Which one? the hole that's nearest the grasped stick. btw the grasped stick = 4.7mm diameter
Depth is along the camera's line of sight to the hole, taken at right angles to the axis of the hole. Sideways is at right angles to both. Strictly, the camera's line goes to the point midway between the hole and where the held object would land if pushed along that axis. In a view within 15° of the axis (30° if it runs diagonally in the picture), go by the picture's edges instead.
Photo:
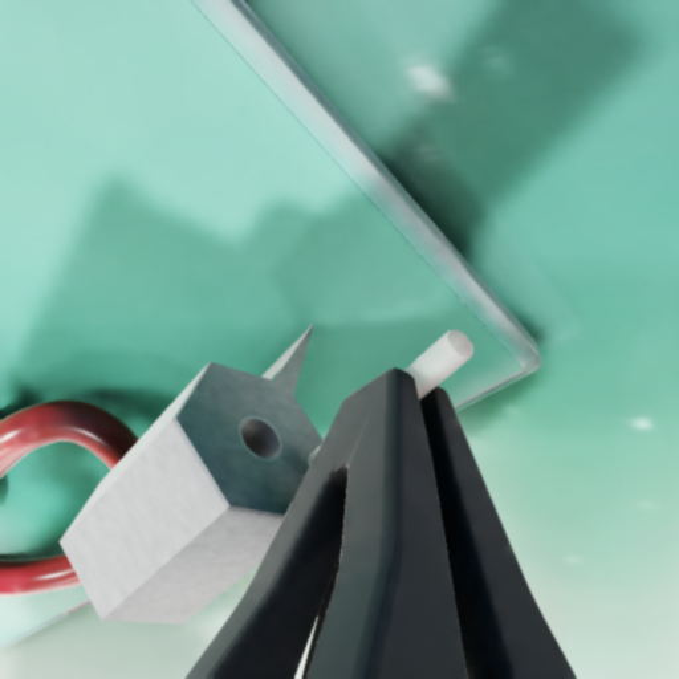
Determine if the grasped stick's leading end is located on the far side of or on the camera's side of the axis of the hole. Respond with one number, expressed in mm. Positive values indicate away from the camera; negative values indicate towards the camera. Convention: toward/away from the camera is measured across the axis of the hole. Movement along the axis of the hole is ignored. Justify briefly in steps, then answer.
Leading end at (319, 465), hole at (260, 438)
Gap along the axis ≈ 2.4 mm
Pushed straight in, it lands at (310, 472)
Its miss has a component of 15.0 px away from the camera
Scale that way ≈ 3.89 px/mm
Offset = 15.0 / 3.89 = 3.9 mm
=> 3.9
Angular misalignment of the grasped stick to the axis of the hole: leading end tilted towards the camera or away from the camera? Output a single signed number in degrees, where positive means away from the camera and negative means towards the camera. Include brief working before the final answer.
If it were straight, the grasped stick would be seen about 51° from end-on
It's seen about 42° from end-on
Its rear end leans 51 - 42 = 9° towards the camera, so its leading end points away from the camera
=> 9
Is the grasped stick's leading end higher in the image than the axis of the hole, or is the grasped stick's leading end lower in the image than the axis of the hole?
lower
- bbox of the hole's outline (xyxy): [241, 419, 279, 458]
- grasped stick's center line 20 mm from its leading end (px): (387, 406)
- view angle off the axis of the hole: 49 deg
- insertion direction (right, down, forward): [-0.61, 0.59, 0.52]
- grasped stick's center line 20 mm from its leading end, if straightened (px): (396, 400)
